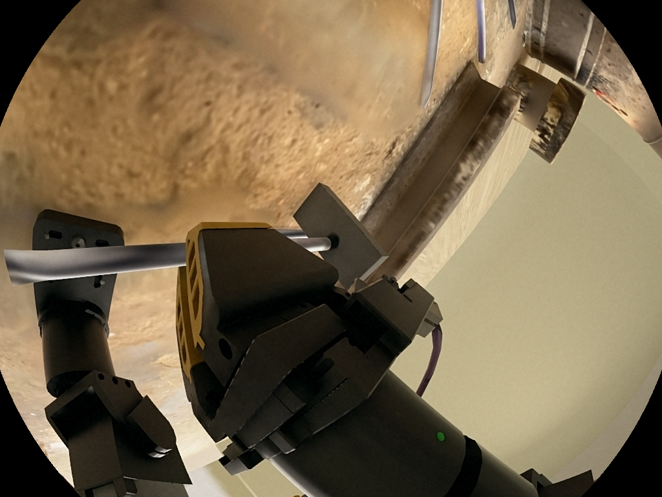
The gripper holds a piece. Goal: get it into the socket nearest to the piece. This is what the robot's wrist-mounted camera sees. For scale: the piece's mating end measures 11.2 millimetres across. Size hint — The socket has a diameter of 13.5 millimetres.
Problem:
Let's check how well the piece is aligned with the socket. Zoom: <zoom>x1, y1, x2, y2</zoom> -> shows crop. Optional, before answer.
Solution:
<zoom>280, 190, 380, 290</zoom>
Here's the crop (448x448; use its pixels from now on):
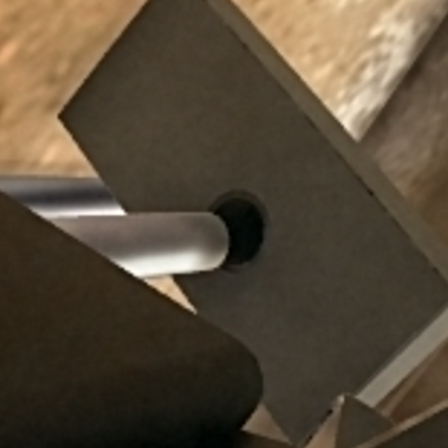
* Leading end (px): (204, 240)
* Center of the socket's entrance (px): (235, 231)
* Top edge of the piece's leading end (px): (206, 211)
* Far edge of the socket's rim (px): (208, 228)
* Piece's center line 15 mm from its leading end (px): (160, 243)
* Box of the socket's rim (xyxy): [208, 198, 264, 265]
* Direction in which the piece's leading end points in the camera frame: [0.52, -0.05, 0.85]
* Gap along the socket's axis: 10 mm
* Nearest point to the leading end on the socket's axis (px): (206, 228)
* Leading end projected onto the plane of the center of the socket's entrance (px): (233, 243)

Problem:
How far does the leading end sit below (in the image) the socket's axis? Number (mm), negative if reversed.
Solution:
2

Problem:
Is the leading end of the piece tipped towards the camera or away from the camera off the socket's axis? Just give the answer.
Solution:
Away

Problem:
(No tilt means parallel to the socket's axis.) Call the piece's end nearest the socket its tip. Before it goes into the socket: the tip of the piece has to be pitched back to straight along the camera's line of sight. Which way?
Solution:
Toward the lens

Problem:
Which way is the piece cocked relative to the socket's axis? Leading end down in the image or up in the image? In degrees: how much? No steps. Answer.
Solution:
4.7° up
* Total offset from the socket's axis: 2 mm
